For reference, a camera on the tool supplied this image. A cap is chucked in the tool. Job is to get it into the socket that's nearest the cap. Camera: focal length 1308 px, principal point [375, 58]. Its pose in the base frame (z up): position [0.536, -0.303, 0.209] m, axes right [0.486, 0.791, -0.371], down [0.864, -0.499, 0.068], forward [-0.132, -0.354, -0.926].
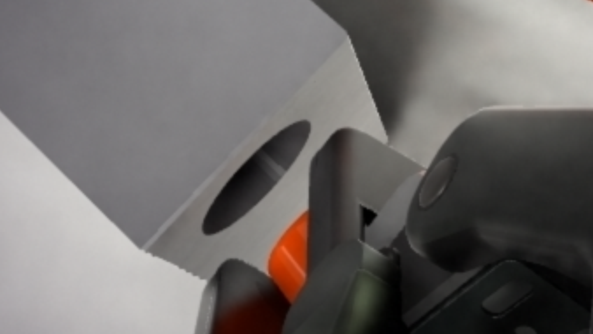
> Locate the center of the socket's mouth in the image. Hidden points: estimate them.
[257, 177]
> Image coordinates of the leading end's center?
[316, 230]
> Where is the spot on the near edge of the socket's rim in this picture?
[242, 164]
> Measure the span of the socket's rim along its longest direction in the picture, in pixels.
154 px
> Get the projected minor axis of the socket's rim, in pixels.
38 px
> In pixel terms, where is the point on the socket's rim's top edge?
[309, 122]
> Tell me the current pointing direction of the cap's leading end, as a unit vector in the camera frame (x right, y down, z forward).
[-0.65, -0.65, 0.39]
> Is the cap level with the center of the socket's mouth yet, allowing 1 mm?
no
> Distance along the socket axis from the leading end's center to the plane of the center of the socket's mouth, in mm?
11.3 mm
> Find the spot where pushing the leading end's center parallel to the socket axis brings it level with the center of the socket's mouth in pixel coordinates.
[254, 172]
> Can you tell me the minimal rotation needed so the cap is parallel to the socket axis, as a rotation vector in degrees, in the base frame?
[-3, 9, 1]
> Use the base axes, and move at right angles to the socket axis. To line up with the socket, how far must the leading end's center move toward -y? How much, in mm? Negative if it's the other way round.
1.4
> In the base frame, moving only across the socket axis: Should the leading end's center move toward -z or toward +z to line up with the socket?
-z
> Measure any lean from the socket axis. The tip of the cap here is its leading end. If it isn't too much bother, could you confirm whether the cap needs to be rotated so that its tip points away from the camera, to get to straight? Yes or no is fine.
No
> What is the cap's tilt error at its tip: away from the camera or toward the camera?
The tip is off by 8° away from the camera.
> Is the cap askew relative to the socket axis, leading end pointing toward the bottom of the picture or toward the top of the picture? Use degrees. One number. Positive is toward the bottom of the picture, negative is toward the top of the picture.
-5
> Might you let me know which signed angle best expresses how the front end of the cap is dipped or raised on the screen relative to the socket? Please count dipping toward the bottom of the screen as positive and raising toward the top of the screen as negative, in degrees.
-5°
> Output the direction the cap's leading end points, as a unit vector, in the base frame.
[-0.93, -0.33, -0.16]
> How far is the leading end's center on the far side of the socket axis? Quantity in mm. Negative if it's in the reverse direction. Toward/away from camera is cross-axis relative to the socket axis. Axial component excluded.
-3.0
